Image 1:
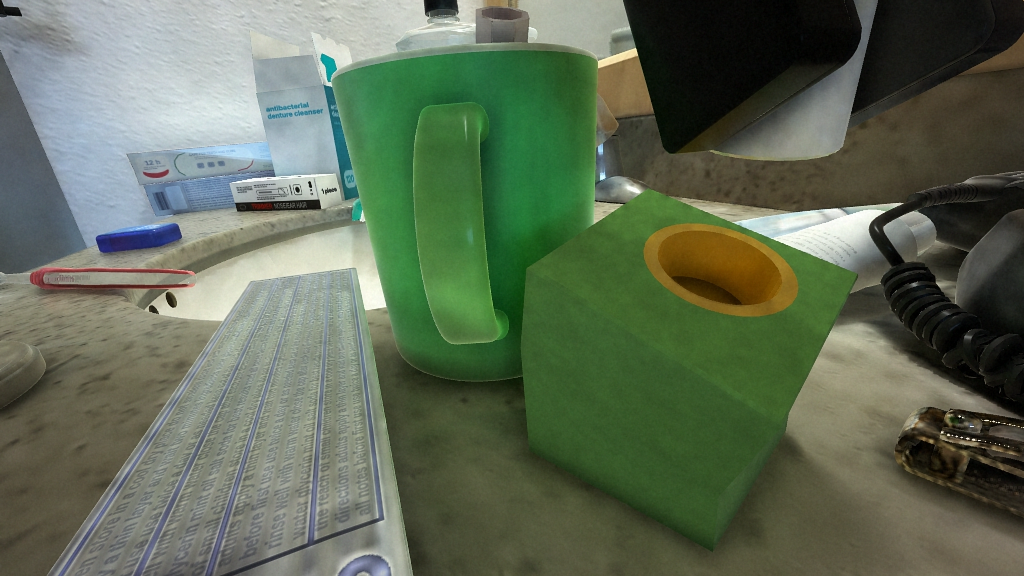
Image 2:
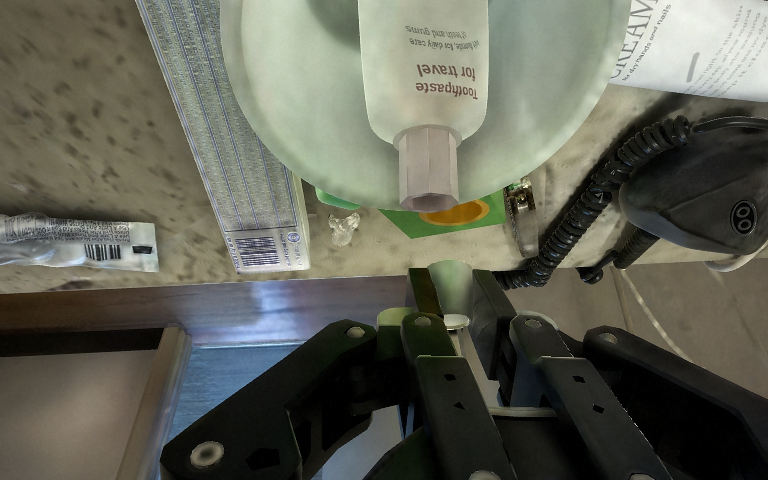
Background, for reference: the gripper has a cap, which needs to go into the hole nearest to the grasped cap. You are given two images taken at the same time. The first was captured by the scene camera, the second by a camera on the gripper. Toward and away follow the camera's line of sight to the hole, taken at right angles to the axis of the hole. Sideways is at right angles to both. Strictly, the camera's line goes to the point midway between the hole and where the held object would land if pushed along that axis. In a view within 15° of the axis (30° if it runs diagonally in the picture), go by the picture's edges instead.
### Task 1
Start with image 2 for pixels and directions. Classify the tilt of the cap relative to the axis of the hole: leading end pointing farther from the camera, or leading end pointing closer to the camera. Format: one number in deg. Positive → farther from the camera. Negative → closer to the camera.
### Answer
12
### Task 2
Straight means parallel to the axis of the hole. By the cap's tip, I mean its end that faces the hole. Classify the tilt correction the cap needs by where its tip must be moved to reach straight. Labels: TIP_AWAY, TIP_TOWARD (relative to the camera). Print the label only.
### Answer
TIP_TOWARD
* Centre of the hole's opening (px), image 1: (717, 263)
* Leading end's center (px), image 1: (764, 145)
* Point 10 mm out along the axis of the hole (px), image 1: (740, 215)
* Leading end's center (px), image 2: (448, 270)
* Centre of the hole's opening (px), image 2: (453, 212)
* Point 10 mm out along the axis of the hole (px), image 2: (455, 237)
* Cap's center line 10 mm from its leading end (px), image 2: (449, 296)
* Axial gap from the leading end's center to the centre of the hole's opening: 22.6 mm
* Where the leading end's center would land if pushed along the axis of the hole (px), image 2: (444, 213)
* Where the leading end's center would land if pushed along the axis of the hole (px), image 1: (707, 271)
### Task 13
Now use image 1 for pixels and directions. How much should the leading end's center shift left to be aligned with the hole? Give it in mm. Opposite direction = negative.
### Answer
-1.0
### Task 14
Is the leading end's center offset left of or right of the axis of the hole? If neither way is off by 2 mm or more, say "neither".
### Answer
neither
